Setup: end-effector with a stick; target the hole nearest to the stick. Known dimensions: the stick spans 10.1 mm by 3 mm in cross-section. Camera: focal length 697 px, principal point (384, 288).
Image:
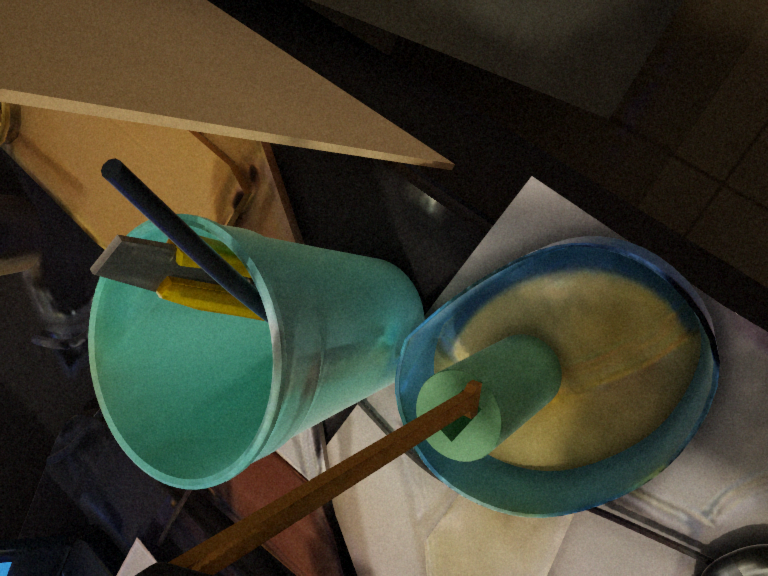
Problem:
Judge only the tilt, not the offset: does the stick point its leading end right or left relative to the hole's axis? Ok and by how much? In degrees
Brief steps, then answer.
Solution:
Leading end at (475, 397)
50 mm back along its center line: (369, 462)
If it were straight, that would be at (385, 454)
The difference has a component of 16.5 px left
At about 3.93 px/mm, that's 16.5 / 3.93 = 4.2 mm
Its rear end leans asin(4.2 / 50) = 5° that way, so its leading end points right
Final answer: right, 5°
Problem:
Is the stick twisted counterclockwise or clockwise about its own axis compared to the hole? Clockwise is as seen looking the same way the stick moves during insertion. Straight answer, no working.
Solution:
counterclockwise
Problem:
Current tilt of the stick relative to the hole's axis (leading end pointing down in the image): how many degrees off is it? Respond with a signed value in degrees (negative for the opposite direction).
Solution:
-3
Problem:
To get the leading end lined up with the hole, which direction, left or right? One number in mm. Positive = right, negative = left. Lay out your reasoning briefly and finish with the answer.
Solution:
Leading end at (475, 397), hole at (457, 416)
Gap along the axis ≈ 2.6 mm
Pushed straight in, it lands at (478, 395)
Its miss has a component of 21.3 px right
Scale that way ≈ 3.23 px/mm
Offset = 21.3 / 3.23 = 6.6 mm
Final answer: -6.6
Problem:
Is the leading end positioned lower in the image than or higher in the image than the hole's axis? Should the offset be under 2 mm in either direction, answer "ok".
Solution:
higher
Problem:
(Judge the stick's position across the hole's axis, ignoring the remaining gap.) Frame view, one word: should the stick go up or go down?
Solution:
down
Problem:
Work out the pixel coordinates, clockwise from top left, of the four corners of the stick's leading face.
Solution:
(472, 379), (482, 382), (477, 415), (467, 411)
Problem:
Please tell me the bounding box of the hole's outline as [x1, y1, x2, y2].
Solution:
[433, 389, 481, 442]
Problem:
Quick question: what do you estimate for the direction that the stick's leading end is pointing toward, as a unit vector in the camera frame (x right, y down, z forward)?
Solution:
[0.58, -0.17, 0.80]
